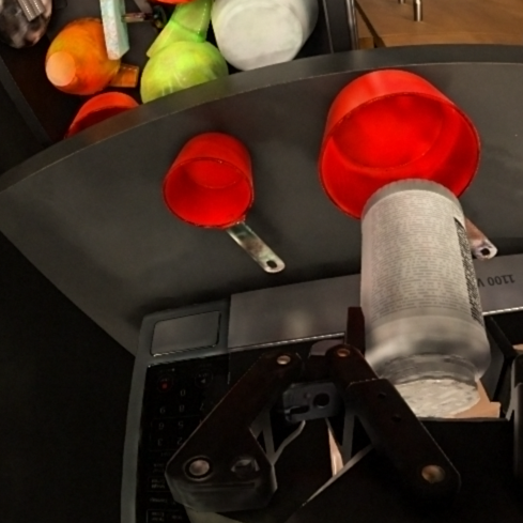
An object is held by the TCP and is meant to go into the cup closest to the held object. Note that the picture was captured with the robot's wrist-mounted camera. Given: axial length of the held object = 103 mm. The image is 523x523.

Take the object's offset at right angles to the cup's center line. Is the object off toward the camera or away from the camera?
away from the camera
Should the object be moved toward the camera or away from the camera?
toward the camera
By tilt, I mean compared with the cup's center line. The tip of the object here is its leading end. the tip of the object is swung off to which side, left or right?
right
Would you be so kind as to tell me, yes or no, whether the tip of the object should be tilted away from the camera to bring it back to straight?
No
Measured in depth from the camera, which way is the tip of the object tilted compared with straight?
Away from the camera
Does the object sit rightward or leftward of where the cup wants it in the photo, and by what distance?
Leftward, 2.9 mm
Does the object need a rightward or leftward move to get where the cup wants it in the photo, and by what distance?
Rightward, 2.9 mm
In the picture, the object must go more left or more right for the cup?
More right
